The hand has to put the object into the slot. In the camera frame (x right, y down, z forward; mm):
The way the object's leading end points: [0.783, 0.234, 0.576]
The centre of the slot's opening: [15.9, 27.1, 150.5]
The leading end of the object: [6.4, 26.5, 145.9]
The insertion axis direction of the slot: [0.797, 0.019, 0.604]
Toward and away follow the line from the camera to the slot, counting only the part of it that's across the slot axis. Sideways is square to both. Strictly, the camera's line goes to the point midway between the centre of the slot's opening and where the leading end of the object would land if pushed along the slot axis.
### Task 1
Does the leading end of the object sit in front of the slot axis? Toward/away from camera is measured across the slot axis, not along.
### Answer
No
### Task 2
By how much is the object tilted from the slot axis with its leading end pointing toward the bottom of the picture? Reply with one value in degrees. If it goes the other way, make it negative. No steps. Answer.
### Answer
12
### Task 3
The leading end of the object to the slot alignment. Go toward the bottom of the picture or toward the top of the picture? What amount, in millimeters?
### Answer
0.8 mm down
